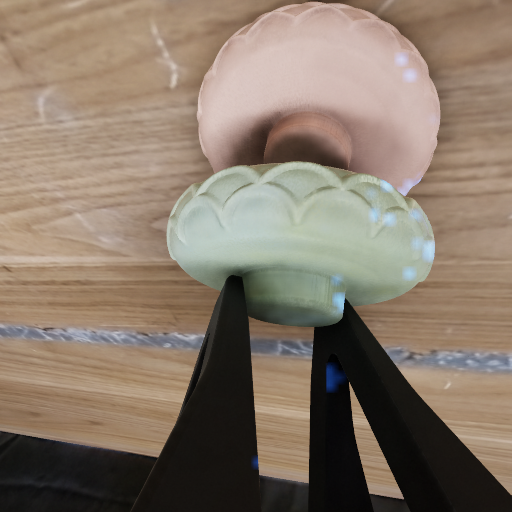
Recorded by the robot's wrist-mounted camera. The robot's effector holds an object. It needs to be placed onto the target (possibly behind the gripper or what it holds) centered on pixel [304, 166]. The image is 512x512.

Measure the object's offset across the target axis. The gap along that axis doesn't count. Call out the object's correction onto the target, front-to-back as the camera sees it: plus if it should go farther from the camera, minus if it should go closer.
-2 mm

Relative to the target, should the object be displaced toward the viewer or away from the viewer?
Toward the viewer

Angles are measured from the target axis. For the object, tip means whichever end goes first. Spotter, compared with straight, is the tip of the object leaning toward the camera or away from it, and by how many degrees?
Toward the camera, 22°

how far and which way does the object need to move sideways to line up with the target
2 mm left

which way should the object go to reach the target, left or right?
left

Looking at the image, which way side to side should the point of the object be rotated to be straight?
Right
